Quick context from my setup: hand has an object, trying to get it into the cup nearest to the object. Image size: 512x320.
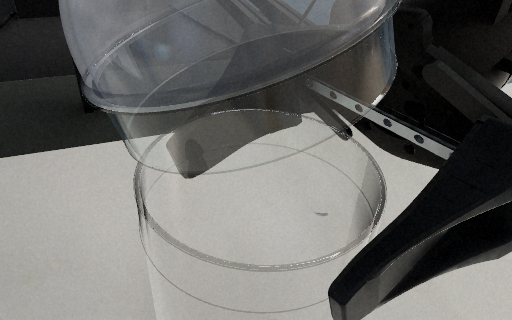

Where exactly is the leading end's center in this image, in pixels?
[253, 86]
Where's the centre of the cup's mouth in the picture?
[260, 170]
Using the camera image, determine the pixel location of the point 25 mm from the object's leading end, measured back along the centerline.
[226, 2]
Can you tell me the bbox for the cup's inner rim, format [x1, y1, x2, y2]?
[139, 110, 380, 264]
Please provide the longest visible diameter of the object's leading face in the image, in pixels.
283 px
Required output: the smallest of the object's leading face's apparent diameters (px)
123 px
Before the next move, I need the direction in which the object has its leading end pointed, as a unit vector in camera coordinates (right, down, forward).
[0.28, 0.78, 0.56]
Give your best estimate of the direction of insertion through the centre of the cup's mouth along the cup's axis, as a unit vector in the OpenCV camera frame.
[-0.04, 0.80, 0.60]
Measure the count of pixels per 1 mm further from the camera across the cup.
1.8
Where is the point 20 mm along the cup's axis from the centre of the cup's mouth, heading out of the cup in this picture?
[264, 121]
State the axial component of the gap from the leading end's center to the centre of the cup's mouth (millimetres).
33 mm
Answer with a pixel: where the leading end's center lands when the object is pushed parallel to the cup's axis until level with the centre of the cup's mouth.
[249, 172]
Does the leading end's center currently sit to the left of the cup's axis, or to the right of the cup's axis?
Left
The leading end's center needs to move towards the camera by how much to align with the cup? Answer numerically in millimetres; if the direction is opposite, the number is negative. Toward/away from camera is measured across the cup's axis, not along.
-2
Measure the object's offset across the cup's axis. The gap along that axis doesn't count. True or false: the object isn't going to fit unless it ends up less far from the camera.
False
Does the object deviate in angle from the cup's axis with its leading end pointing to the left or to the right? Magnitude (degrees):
Right, 19 deg
